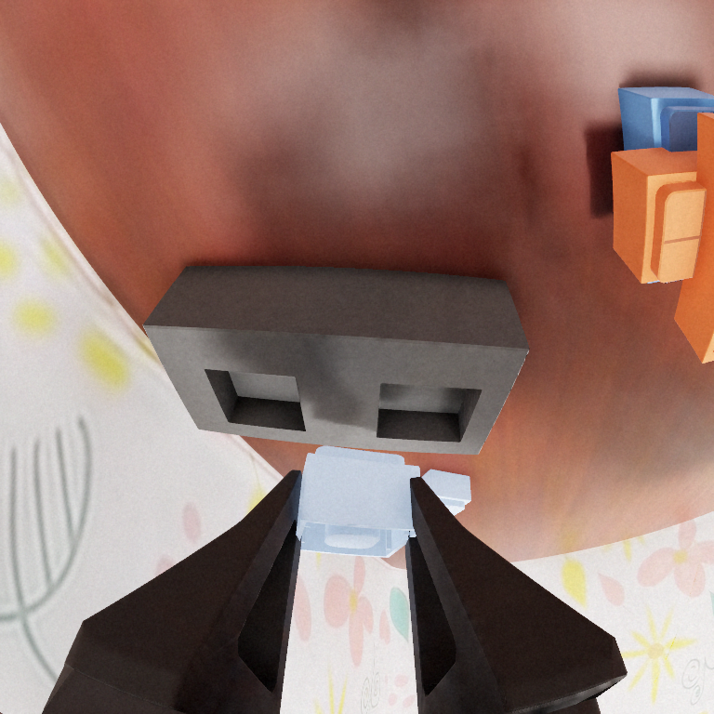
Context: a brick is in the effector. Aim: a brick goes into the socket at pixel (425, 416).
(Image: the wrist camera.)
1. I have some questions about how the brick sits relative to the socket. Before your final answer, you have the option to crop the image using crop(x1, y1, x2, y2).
crop(130, 260, 530, 660)
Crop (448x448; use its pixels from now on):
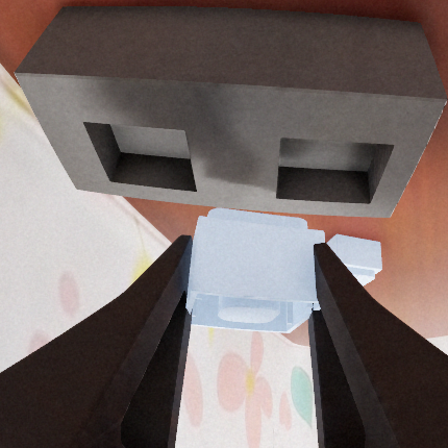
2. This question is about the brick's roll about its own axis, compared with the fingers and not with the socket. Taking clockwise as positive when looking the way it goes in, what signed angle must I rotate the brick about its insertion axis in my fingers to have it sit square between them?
-13°
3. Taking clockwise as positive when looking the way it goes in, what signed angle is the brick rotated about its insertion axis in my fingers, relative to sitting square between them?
13°
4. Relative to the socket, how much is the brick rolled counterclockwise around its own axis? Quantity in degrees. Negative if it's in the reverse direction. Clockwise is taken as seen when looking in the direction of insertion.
-13
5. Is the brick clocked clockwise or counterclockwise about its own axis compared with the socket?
clockwise
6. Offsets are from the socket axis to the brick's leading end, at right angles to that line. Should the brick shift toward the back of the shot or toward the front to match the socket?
Toward the back
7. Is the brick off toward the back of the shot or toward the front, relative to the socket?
Toward the front
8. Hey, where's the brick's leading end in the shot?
[250, 234]
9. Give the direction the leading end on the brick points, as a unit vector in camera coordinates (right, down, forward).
[0.02, -0.71, 0.71]
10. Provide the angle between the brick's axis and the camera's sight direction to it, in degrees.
63
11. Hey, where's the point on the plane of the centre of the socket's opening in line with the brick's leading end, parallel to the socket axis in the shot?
[258, 163]
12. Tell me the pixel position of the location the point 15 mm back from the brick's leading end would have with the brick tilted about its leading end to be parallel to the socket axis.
[244, 284]
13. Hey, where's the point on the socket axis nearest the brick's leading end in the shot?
[331, 244]
